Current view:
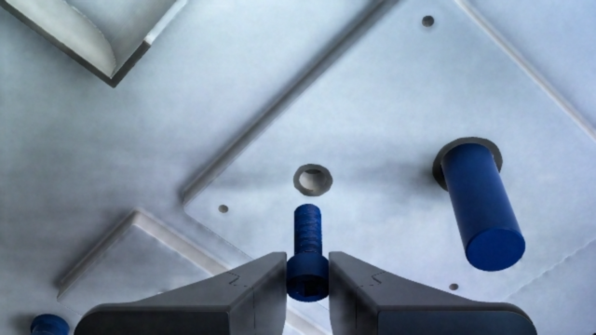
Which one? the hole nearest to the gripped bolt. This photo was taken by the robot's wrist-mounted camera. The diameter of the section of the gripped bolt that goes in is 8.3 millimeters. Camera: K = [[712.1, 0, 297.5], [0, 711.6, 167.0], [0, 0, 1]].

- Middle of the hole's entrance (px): [312, 180]
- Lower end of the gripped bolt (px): [307, 213]
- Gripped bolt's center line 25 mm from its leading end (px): [308, 278]
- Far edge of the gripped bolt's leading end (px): [307, 222]
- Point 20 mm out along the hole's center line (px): [313, 219]
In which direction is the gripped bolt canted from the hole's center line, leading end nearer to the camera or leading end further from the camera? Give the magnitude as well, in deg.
Nearer, 9°
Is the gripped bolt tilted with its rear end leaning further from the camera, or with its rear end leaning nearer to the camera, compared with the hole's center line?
Further
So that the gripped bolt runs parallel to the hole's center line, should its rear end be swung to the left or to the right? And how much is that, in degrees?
0°
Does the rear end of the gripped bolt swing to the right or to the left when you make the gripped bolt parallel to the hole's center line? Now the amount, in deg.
0°
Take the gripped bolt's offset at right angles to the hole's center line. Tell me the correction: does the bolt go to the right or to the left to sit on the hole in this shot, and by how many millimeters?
To the right, 1.6 millimeters
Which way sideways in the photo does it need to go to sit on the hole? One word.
right
